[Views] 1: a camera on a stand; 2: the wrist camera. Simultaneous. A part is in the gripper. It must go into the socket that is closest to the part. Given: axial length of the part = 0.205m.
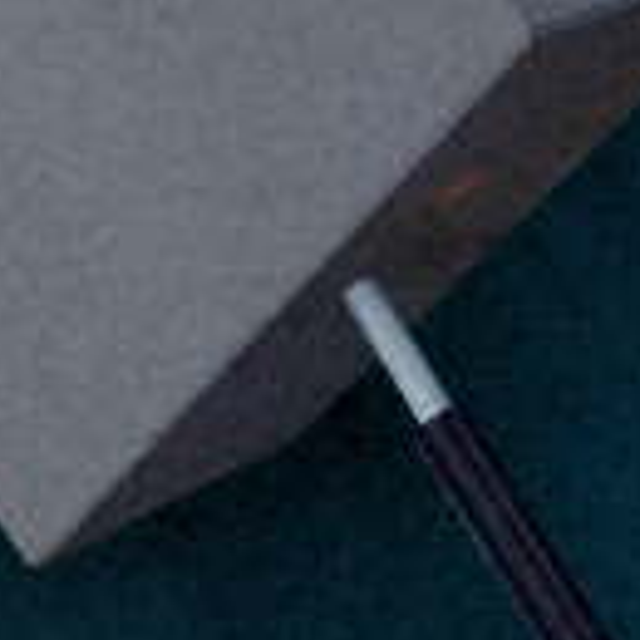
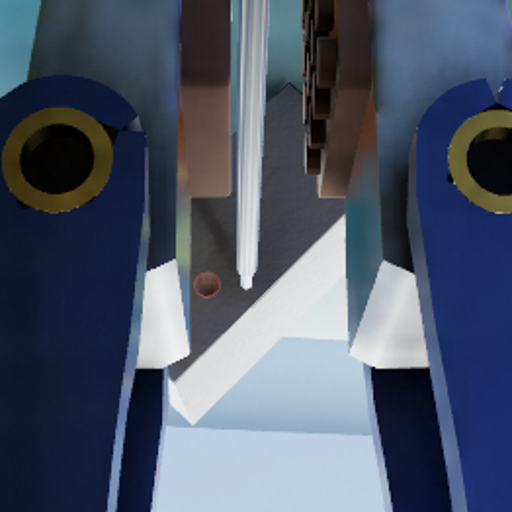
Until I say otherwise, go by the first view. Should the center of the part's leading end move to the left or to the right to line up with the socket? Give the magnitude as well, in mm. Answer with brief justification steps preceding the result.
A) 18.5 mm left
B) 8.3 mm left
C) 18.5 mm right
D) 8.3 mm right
Leading end at (358, 287), socket at (448, 194)
Gap along the axis ≈ 1.7 mm
Pushed straight in, it lands at (343, 266)
Its miss has a component of 127.5 px to the left
Scale that way ≈ 15.42 px/mm
Offset = 127.5 / 15.42 = 8.3 mm
So: D
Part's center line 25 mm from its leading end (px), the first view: (562, 617)
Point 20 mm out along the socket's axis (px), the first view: (629, 442)
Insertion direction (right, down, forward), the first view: [-0.57, -0.81, 0.13]
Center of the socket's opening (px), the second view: (207, 284)
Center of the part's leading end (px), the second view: (246, 283)
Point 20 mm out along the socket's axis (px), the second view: (198, 250)
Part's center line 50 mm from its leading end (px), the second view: (248, 186)
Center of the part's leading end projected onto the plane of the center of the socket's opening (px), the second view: (246, 286)
